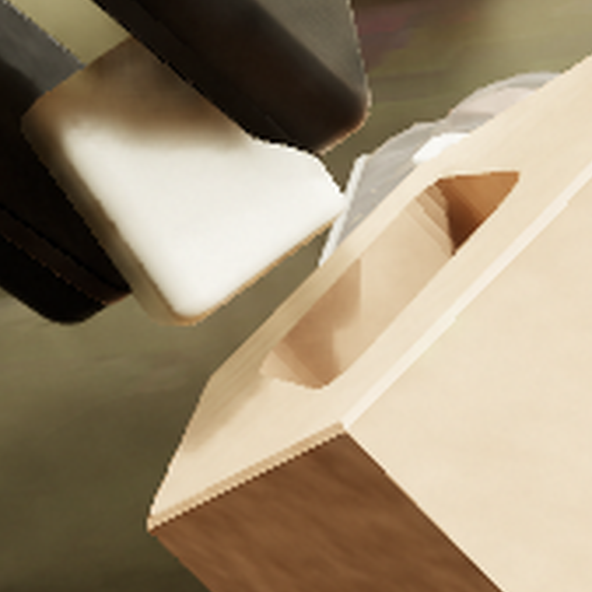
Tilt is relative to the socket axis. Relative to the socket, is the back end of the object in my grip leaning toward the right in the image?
Yes
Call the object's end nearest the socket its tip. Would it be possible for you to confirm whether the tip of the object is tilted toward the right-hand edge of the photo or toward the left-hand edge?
It is tilted toward the left-hand edge.
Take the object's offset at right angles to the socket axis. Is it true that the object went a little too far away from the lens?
Yes
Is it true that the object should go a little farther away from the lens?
No
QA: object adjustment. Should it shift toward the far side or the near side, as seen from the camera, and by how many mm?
Near side, 3 mm
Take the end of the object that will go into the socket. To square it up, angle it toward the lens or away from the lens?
Away from the lens
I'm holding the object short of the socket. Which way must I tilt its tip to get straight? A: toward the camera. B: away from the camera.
B
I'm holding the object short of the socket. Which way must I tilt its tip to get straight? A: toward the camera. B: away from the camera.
B
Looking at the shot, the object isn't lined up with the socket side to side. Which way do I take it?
Right
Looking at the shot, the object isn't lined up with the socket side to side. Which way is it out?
Left
